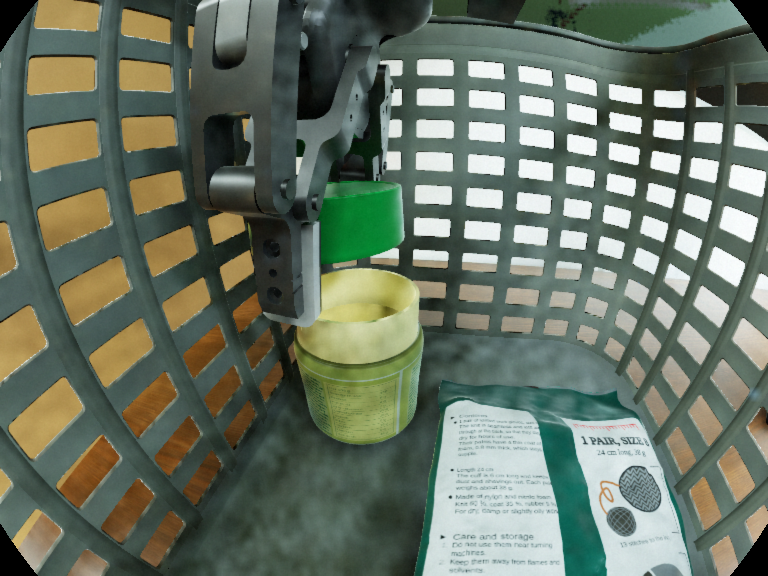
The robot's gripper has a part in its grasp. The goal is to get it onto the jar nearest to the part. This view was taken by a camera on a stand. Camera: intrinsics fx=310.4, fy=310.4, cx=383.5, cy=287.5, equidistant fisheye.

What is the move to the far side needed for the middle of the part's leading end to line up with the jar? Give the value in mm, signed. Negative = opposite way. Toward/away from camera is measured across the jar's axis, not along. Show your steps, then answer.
Leading end at (327, 238), jar at (355, 291)
Gap along the axis ≈ 27.4 mm
Pushed straight on, it lands at (331, 294)
Its miss has a component of 1.3 px to the near side
Scale that way ≈ 0.89 px/mm
Offset = 1.3 / 0.89 = 1.5 mm
Answer: 1.5
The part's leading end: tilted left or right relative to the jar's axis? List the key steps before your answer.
Leading end at (327, 238)
10 mm back along its center line: (325, 217)
If it were straight, that would be at (326, 217)
The difference has a component of 0.6 px left
At about 2.28 px/mm, that's 0.6 / 2.28 = 0.3 mm
Its top leans asin(0.3 / 10) = 2° that way, so its leading end points right
Answer: right
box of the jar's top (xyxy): [292, 268, 419, 324]
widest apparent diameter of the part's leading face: 153 px
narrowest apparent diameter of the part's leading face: 41 px
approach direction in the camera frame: [0.01, 0.91, 0.42]
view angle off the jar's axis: 65 degrees
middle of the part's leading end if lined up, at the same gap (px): (353, 236)
